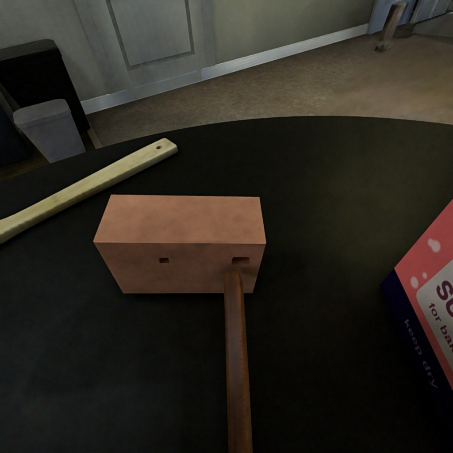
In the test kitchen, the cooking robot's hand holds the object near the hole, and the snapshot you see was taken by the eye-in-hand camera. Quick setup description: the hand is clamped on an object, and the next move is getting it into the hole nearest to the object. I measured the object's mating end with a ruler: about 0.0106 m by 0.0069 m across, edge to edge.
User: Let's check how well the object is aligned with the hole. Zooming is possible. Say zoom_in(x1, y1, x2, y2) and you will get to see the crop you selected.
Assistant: zoom_in(170, 230, 290, 350)
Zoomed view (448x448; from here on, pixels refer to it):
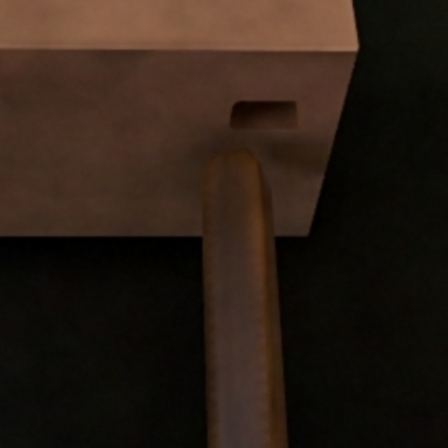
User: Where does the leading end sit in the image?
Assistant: x=234, y=156
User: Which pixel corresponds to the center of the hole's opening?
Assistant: x=267, y=115
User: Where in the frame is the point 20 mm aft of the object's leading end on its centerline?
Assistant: x=240, y=280
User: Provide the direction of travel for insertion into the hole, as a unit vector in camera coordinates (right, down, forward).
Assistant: [-0.02, -0.76, 0.64]
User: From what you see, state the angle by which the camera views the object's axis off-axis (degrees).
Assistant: 65
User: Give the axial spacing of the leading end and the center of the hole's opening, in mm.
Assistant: 4
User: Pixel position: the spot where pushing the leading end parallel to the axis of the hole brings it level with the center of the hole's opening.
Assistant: x=233, y=136
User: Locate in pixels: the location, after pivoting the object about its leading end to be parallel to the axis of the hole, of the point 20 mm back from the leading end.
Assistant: x=239, y=275
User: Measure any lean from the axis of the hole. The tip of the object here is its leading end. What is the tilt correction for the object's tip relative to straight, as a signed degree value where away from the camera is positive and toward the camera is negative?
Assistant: +5°
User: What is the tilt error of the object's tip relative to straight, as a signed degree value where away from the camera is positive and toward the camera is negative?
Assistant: -5°
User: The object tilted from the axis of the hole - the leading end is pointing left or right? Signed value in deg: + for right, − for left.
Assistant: 0
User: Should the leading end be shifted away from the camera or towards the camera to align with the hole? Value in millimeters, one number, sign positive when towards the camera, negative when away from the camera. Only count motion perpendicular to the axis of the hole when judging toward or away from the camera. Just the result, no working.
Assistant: 6
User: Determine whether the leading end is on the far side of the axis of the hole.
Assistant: Yes
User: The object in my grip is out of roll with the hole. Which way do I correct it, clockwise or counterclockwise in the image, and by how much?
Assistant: Clockwise, by 23°.
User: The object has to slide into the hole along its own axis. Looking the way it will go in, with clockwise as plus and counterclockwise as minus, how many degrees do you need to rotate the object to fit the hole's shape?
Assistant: +23°
